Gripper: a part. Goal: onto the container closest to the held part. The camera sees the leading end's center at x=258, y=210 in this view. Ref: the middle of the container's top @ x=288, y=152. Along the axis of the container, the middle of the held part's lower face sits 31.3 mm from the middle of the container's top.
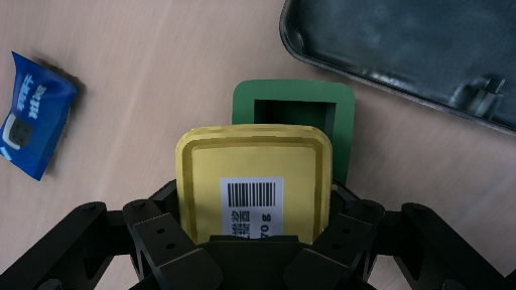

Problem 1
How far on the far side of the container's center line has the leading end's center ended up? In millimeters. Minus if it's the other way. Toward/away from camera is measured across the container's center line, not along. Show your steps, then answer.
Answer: Leading end at x=258, y=210, container at x=288, y=152
Gap along the axis ≈ 31.3 mm
Pushed straight on, it lands at x=266, y=183
Its miss has a component of 35.8 px to the far side
Scale that way ≈ 1.54 px/mm
Offset = 35.8 / 1.54 = 23.2 mm
Final answer: 23.2
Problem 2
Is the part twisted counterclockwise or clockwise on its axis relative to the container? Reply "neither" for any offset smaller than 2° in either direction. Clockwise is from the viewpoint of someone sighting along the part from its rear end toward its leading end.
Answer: neither
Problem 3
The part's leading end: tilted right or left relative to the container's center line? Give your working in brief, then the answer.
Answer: Leading end at x=258, y=210
10 mm back along its center line: x=258, y=221
If it were straight, that would be at x=254, y=221
The difference has a component of 3.8 px right
At about 2.15 px/mm, that's 3.8 / 2.15 = 1.8 mm
Its rear end leans asin(1.8 / 10) = 10° that way, so its leading end points left
Final answer: left
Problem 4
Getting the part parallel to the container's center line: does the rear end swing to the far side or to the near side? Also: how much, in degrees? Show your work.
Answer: Leading end at x=258, y=210
10 mm back along its center line: x=258, y=221
If it were straight, that would be at x=254, y=221
The difference has a component of 0.9 px to the near side
At about 1.84 px/mm, that's 0.9 / 1.84 = 0.5 mm
Its rear end leans asin(0.5 / 10) = 3° that way, so its leading end points to the far side
Final answer: far side, 3°
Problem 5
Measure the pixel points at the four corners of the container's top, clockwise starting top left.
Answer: x=229, y=78, x=359, y=79, x=343, y=221, x=233, y=210
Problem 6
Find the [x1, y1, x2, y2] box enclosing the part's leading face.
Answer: [177, 123, 336, 282]
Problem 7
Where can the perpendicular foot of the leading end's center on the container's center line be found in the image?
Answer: x=285, y=173
